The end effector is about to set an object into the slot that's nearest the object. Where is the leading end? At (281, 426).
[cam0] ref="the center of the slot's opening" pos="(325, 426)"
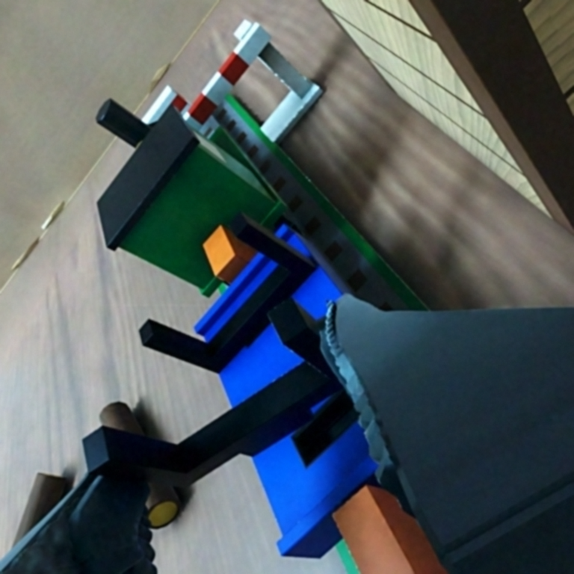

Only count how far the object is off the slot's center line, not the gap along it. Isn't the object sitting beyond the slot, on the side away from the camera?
Yes
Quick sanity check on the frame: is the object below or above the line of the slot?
Below
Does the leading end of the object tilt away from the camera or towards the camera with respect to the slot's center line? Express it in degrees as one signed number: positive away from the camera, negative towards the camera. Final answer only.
16
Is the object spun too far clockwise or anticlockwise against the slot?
clockwise
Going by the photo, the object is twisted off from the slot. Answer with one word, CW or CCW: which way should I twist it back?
CCW
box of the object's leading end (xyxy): [247, 395, 317, 457]
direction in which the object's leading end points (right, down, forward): [0.42, 0.41, 0.81]
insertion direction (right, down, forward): [0.66, 0.39, 0.65]
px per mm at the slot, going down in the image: 3.6
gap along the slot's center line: 16.6 mm
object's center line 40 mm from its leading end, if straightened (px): (158, 387)
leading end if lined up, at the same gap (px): (287, 413)
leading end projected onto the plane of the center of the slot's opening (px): (319, 438)
